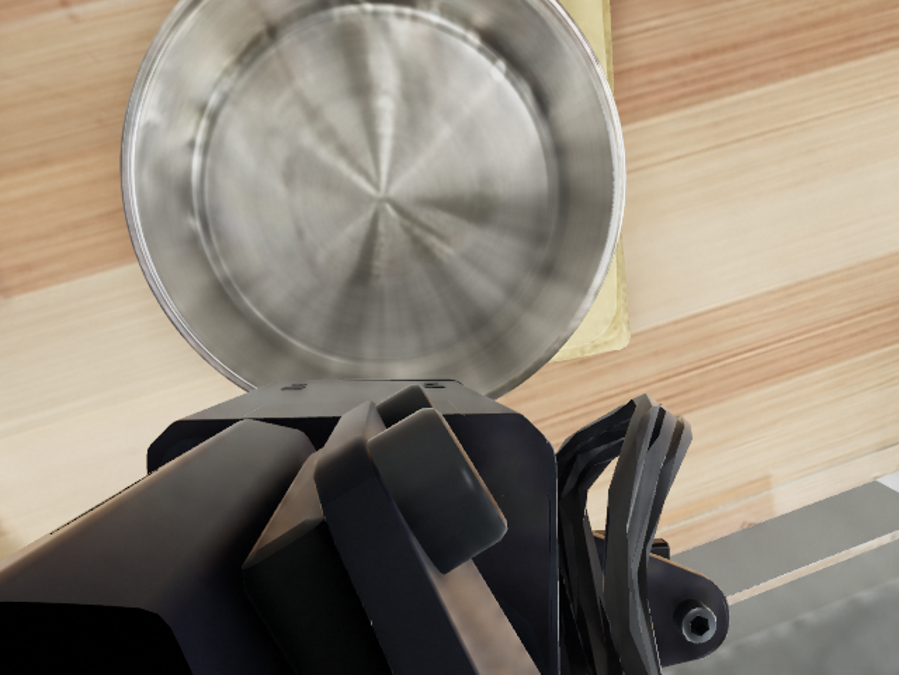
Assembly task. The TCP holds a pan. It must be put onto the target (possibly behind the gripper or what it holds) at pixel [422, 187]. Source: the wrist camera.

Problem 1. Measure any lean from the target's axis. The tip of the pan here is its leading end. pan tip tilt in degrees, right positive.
5.8
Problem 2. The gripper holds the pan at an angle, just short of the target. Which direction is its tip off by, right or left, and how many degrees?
Right, 5.8 degrees
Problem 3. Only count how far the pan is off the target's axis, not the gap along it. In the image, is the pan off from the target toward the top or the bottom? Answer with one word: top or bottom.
bottom
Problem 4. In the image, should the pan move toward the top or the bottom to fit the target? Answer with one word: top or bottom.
top
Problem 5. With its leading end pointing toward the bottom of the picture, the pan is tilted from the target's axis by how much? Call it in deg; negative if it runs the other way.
4.3
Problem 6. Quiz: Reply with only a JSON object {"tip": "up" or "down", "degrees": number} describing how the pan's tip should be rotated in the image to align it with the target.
{"tip": "up", "degrees": 4.3}
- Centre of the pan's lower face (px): [383, 195]
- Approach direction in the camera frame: [-0.18, -0.22, 0.96]
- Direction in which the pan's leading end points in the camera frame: [-0.08, -0.15, 0.99]
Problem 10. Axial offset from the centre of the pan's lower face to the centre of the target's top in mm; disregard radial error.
Unclear from nearly end-on: roughly 4 to 23 mm. A side view would settle it.
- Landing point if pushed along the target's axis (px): [378, 194]
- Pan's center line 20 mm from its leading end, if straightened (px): [391, 196]
